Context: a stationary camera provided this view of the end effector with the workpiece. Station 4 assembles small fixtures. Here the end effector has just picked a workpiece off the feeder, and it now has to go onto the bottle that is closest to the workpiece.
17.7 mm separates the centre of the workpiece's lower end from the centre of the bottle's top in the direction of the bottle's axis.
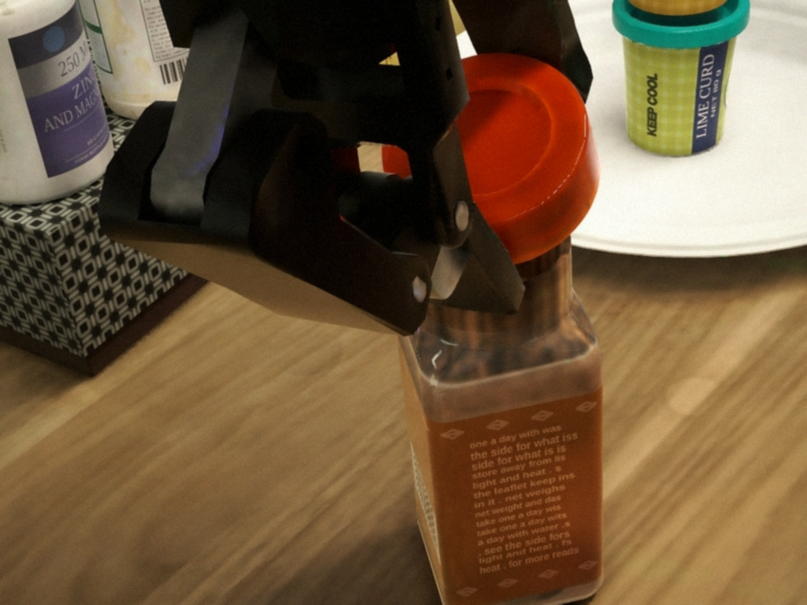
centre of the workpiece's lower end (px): (497, 178)
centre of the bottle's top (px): (488, 242)
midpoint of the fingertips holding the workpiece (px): (516, 197)
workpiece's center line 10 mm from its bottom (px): (488, 152)
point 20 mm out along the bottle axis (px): (483, 165)
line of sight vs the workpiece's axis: 34.4 deg
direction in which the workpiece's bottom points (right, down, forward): [0.25, 0.45, 0.86]
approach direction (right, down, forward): [0.09, 0.80, 0.59]
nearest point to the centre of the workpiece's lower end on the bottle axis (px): (484, 174)
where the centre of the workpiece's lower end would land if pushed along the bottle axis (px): (500, 246)

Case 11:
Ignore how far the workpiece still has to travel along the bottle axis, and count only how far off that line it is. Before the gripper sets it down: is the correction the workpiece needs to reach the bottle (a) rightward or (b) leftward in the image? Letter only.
b

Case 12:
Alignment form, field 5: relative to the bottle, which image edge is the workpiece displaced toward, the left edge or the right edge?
Right edge

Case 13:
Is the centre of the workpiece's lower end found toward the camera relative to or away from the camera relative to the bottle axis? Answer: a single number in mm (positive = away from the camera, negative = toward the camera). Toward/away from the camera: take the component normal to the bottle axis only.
-2

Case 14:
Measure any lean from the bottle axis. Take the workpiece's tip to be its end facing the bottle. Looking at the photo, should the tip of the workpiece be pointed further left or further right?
It should be pointed further left.

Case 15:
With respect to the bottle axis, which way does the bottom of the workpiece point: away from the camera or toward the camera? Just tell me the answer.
away
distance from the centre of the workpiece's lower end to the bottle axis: 3 mm
